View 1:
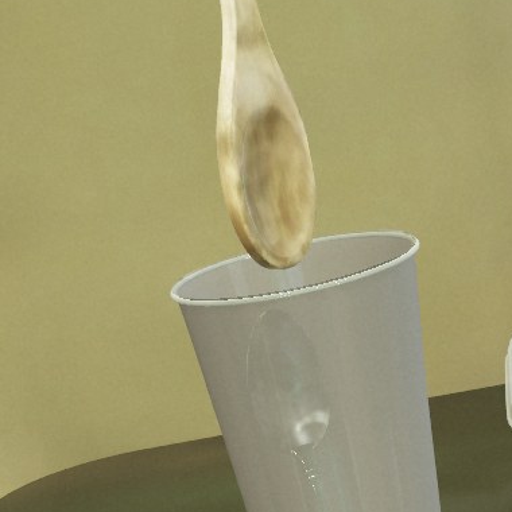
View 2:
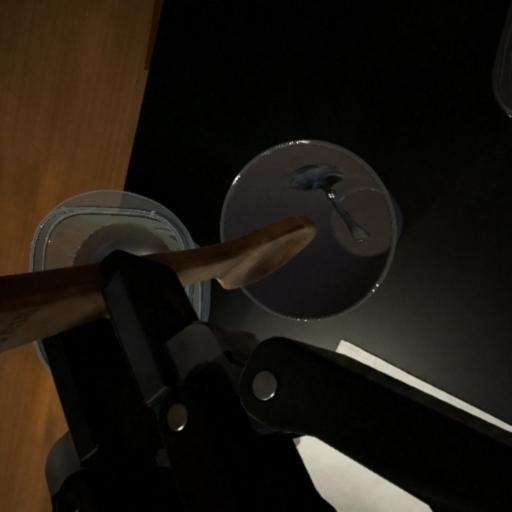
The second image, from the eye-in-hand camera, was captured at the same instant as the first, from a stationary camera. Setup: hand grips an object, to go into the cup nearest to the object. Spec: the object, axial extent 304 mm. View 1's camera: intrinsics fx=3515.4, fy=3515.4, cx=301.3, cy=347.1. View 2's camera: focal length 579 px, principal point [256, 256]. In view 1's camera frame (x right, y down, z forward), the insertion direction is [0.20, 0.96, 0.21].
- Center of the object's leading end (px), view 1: [284, 268]
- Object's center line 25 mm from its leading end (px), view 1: [275, 204]
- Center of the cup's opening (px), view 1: [293, 264]
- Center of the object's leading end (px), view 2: [292, 249]
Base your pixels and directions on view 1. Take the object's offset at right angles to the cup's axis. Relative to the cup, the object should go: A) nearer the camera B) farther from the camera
B
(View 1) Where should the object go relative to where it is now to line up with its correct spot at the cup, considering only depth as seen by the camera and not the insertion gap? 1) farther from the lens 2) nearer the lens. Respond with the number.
1
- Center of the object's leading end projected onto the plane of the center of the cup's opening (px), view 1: [285, 271]
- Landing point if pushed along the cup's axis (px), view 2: [293, 249]
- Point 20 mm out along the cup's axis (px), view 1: [283, 214]
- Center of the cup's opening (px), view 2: [302, 231]
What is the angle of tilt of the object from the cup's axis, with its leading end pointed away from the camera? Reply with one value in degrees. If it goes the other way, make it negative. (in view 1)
-1
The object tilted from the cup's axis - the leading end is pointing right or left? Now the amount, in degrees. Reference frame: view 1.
Left, 3 degrees
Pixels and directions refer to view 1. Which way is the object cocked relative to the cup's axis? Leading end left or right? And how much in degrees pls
Left, 3 degrees
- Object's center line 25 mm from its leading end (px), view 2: [279, 252]
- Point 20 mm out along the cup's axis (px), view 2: [290, 233]
